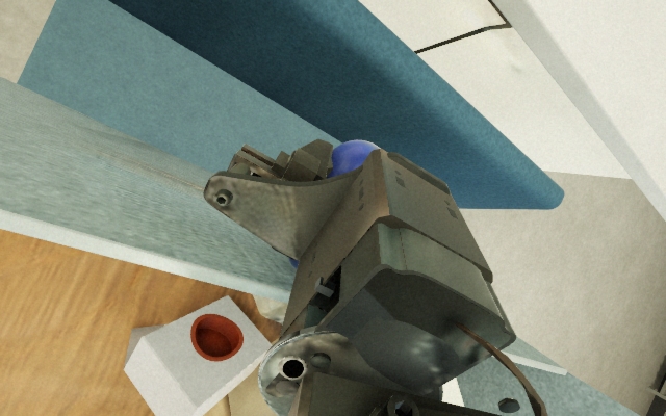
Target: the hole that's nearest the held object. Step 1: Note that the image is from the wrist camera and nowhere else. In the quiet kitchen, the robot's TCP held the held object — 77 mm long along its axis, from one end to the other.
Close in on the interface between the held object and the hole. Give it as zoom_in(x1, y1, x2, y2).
zoom_in(150, 216, 350, 416)
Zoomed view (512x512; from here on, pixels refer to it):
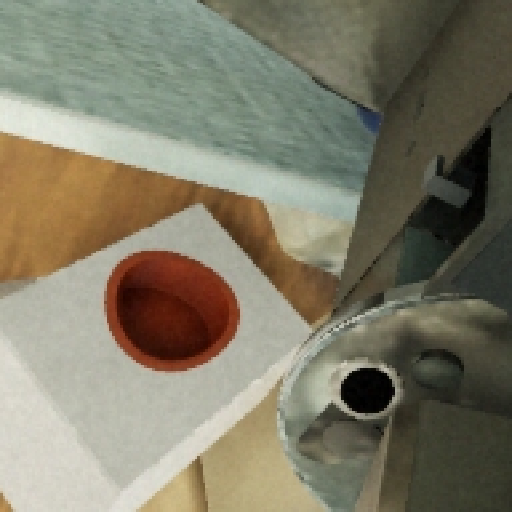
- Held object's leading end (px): (376, 133)
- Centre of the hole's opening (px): (173, 307)
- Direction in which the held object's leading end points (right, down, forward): [-0.53, 0.82, 0.23]
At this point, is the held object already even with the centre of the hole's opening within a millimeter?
No
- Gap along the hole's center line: 77.5 mm
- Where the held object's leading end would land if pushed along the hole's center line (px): (213, 355)
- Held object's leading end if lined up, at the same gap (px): (327, 83)
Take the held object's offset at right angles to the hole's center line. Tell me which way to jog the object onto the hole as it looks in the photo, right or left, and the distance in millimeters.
Left, 14.6 millimeters
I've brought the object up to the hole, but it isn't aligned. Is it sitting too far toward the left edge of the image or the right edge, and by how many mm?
The right edge, 14.6 mm
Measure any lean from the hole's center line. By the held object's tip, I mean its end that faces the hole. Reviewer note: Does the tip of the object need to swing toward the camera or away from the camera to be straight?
The tip needs to swing 7° away from the camera.
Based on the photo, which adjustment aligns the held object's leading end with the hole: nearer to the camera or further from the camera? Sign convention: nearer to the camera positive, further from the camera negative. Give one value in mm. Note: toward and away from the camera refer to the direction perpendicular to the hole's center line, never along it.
-4.9
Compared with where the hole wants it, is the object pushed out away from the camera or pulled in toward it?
Pulled in
